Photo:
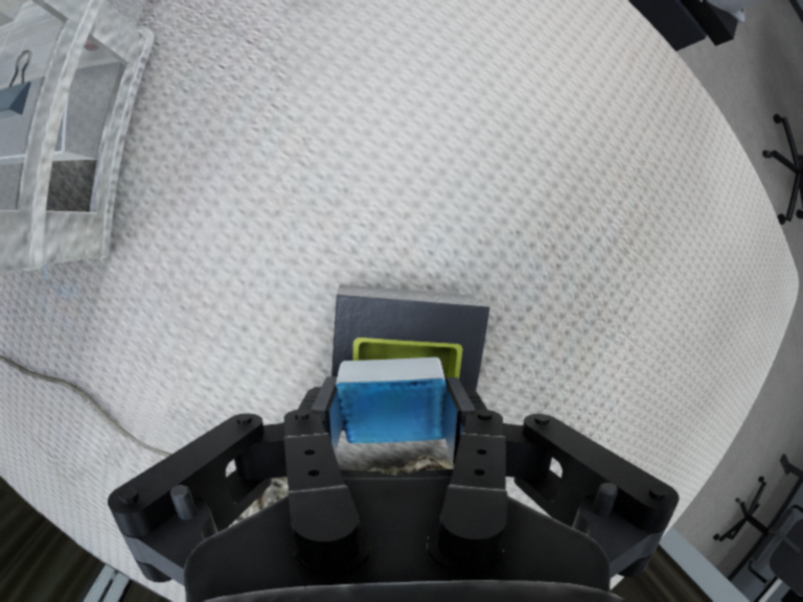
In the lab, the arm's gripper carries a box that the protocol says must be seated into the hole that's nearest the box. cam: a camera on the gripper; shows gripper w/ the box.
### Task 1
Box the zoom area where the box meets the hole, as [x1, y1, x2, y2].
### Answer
[250, 300, 470, 520]
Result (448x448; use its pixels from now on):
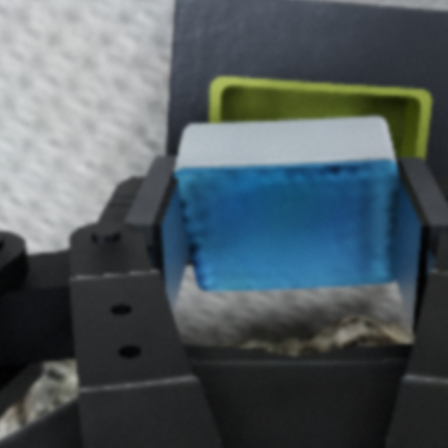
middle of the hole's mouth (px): (318, 162)
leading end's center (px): (290, 179)
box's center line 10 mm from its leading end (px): (290, 205)
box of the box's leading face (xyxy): [183, 112, 390, 237]
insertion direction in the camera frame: [-0.13, -0.18, 0.97]
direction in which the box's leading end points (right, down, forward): [-0.03, -0.35, 0.94]
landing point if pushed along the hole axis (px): (287, 166)
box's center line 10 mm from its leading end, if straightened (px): (295, 198)
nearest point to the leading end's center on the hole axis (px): (323, 174)

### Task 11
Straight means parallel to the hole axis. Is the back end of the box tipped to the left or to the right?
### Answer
left

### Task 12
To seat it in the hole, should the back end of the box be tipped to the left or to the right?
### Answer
right

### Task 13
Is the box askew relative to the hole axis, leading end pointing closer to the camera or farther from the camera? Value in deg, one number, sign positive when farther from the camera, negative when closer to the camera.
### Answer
-8

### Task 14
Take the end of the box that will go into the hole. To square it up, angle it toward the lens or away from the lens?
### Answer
Away from the lens

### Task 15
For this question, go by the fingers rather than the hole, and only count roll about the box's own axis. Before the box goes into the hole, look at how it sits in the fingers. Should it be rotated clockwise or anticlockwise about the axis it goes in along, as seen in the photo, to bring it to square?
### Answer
It should be rotated clockwise.

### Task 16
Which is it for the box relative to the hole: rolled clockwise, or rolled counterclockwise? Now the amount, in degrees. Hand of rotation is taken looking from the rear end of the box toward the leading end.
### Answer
9° counterclockwise

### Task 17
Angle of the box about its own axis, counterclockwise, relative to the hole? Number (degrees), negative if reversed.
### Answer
9
